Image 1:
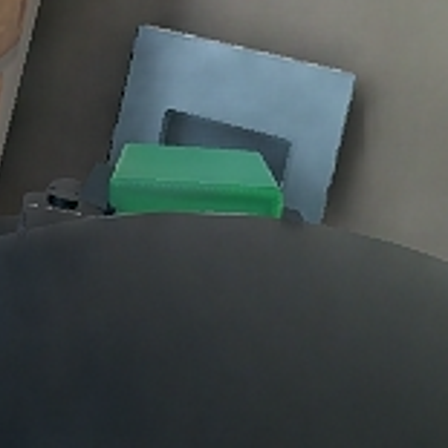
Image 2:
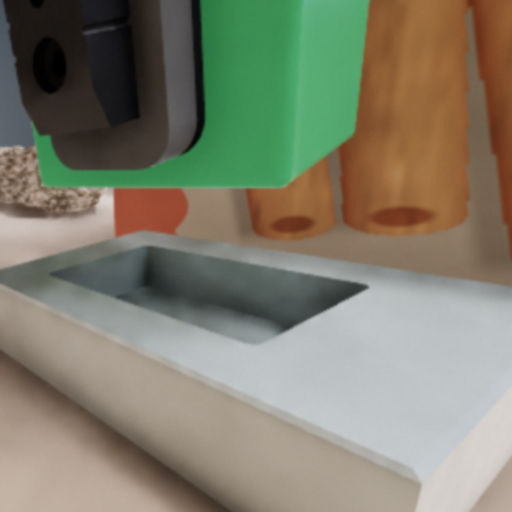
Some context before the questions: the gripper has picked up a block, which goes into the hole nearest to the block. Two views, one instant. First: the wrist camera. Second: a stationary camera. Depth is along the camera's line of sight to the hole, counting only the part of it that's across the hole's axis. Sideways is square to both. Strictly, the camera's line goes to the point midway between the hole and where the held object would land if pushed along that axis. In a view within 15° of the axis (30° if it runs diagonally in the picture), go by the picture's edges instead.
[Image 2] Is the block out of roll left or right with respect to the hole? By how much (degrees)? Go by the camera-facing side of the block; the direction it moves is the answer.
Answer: Right, 10°

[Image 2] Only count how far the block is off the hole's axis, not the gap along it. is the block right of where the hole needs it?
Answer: no

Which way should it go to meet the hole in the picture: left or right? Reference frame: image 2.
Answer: Right

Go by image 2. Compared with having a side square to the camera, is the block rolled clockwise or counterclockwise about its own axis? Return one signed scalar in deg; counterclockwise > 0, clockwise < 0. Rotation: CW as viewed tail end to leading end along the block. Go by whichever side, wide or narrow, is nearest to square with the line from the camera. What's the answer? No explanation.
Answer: -27

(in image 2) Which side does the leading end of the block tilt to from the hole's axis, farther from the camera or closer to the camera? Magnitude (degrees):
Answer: Farther, 6°

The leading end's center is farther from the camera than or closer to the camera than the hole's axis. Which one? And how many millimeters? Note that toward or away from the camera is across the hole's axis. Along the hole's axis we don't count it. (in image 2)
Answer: Farther, 3.2 mm

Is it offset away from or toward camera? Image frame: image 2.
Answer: Away

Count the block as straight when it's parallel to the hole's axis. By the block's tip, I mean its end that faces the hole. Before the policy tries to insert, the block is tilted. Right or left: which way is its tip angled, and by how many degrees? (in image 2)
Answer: Right, 4 degrees

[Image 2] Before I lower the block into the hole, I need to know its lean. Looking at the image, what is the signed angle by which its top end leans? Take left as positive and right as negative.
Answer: 4°
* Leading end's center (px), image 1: (187, 239)
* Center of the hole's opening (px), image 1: (208, 209)
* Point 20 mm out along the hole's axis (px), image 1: (199, 229)
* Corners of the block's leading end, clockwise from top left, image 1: (124, 141), (261, 149), (251, 336), (115, 327)
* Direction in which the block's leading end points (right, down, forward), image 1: [0.04, -0.03, 1.00]
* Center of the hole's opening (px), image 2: (184, 278)
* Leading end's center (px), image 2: (180, 166)
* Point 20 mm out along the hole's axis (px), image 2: (189, 161)
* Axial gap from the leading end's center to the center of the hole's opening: 19.0 mm
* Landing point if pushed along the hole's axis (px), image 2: (176, 272)
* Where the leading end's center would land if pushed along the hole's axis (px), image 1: (197, 219)
